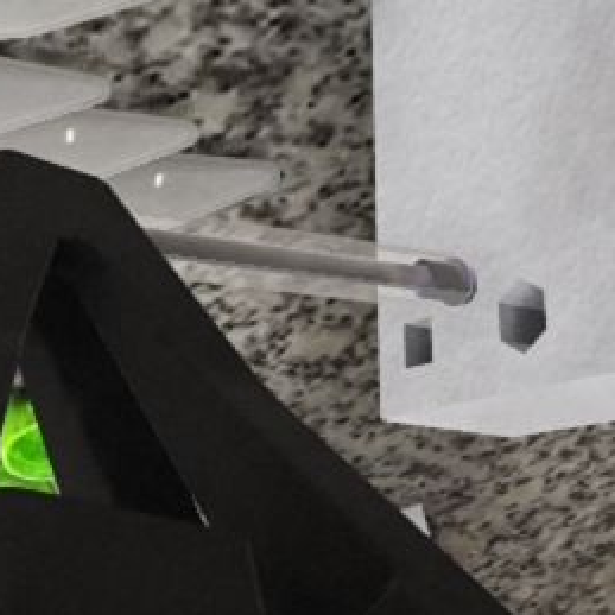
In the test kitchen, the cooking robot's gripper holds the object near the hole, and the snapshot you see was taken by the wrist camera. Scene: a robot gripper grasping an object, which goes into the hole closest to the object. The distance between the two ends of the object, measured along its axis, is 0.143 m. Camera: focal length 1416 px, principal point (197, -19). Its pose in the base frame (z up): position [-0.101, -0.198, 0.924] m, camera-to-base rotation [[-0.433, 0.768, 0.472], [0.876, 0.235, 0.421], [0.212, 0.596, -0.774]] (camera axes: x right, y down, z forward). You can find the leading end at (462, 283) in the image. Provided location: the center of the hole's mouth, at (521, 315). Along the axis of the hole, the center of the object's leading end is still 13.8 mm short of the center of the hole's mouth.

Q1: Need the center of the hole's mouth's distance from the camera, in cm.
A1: 21.9 cm

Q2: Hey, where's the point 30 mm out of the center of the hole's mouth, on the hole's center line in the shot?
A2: (351, 285)

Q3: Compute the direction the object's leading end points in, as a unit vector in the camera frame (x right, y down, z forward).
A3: [0.79, 0.21, 0.57]

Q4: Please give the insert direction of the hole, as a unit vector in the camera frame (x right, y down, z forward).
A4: [0.88, 0.23, 0.42]

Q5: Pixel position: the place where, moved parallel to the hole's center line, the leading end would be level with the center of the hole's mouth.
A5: (537, 297)

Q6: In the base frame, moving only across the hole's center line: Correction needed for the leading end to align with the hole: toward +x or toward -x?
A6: +x

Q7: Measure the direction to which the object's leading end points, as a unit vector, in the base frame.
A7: [0.09, 0.99, -0.15]

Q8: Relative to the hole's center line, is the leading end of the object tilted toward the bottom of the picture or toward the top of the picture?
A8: up

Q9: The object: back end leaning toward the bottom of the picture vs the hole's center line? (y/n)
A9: yes

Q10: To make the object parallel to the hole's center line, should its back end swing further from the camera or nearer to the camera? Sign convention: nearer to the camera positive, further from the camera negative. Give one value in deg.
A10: -10

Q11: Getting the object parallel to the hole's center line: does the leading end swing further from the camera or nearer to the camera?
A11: nearer

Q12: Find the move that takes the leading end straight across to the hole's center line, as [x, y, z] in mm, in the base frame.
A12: [4.2, 0.0, -0.2]

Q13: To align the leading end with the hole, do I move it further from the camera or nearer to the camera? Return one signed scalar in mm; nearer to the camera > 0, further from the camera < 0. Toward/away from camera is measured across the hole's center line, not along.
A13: -3.0

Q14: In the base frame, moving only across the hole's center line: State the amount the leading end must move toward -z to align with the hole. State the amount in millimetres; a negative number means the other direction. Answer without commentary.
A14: +0.2
